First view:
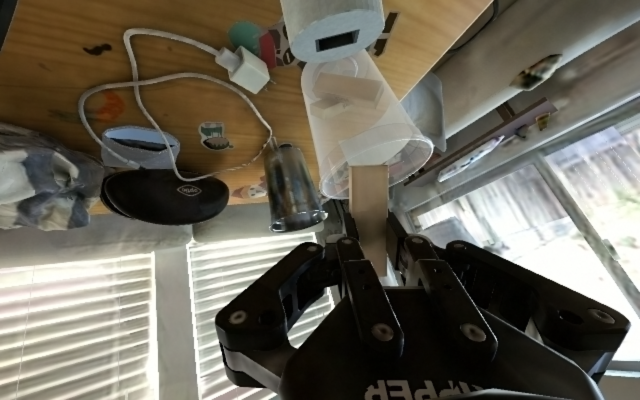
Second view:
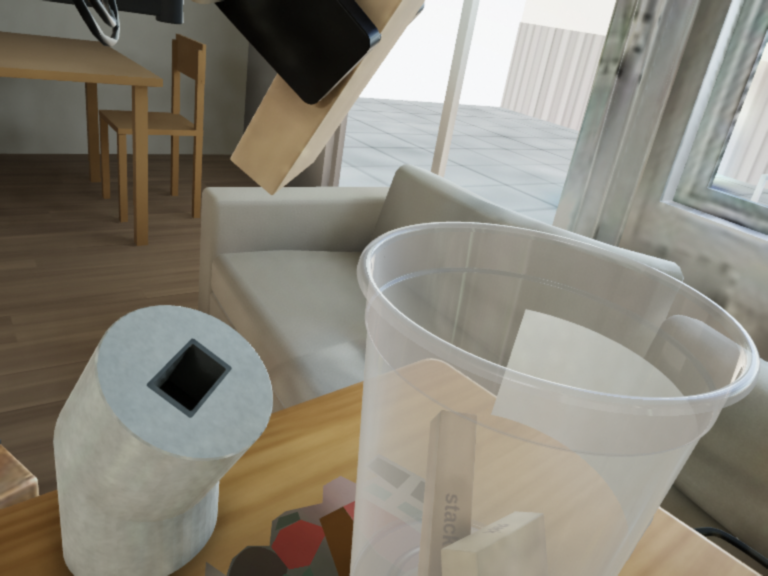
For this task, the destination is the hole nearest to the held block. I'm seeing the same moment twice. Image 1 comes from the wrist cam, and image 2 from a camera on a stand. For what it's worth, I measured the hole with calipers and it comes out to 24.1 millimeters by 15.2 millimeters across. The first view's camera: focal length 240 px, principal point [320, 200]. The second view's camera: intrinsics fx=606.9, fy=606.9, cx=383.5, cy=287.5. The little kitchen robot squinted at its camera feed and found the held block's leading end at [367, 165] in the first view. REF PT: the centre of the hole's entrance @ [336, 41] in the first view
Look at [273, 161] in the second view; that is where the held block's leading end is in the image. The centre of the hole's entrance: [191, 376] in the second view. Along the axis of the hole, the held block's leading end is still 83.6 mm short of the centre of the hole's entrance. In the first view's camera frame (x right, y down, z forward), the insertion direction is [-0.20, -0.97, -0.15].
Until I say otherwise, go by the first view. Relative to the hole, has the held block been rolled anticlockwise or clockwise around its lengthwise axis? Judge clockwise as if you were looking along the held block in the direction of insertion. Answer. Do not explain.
Clockwise

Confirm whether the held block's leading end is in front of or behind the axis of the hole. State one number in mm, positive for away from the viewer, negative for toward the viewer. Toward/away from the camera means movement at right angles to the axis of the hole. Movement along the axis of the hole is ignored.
-16

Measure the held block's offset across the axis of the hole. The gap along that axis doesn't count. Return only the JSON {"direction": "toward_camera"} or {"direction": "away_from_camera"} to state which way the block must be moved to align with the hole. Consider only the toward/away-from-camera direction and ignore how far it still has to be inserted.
{"direction": "away_from_camera"}

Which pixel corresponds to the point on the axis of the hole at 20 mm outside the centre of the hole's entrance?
[342, 73]

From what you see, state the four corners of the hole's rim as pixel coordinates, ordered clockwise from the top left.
[318, 40], [356, 31], [353, 42], [319, 50]

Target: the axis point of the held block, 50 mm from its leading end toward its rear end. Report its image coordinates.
[368, 238]

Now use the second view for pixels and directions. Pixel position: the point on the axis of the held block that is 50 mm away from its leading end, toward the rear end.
[369, 7]

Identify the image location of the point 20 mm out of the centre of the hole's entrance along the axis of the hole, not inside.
[216, 341]

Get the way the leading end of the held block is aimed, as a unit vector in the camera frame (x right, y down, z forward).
[-0.54, 0.53, 0.65]

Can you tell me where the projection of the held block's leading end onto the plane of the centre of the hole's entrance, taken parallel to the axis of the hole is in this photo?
[157, 341]

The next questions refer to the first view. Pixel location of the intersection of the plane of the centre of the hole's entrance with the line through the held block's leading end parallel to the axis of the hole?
[343, 26]

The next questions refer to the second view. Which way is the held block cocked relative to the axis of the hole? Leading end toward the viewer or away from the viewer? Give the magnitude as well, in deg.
Away, 10°
